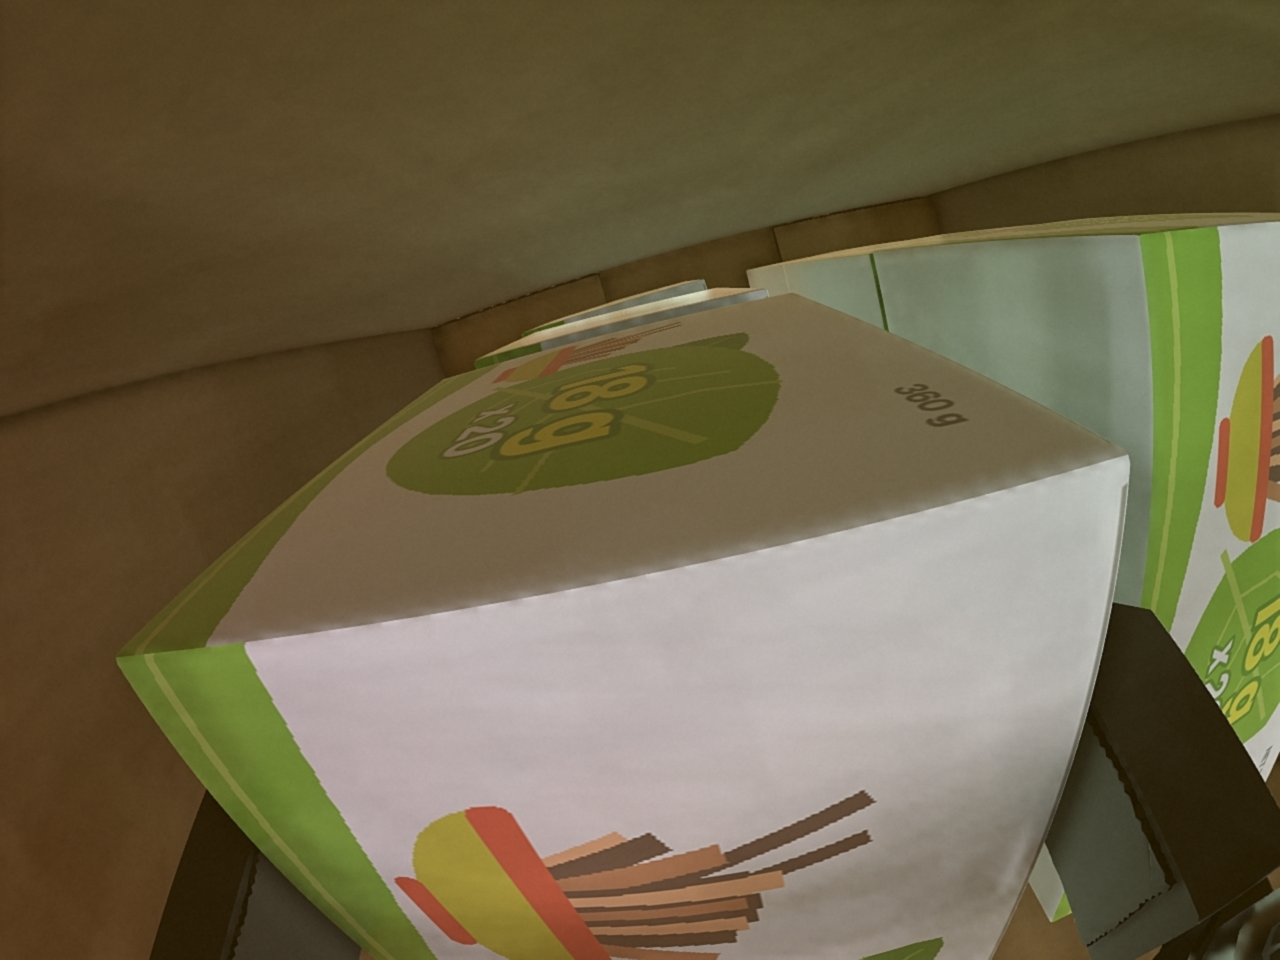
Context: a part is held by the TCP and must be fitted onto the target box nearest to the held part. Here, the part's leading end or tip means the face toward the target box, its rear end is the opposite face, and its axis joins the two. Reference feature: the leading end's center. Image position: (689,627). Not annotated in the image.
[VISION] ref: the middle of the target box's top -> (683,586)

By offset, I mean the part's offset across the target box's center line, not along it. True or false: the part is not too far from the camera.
False
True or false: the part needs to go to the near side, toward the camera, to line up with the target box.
True
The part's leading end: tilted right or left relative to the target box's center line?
right
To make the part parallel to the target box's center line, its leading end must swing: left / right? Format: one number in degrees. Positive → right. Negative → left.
-2
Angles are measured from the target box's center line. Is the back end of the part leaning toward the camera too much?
No
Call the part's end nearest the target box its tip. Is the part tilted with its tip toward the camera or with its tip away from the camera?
It's tilted 4° with its tip toward the camera.
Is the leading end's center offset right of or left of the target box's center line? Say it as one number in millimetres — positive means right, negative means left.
0.1
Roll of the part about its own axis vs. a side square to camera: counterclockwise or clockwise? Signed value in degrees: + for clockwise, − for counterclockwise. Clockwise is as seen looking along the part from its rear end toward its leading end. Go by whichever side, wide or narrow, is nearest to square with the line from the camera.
-8
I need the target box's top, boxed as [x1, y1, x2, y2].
[471, 286, 836, 790]
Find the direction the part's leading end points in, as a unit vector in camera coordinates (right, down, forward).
[0.02, -0.38, 0.93]
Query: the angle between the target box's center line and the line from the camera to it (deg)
28°
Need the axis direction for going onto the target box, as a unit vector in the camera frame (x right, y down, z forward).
[0.00, -0.30, 0.95]
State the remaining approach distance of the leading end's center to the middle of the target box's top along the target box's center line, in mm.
19.5 mm
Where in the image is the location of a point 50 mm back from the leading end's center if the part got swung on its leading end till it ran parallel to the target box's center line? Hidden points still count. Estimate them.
(711,780)
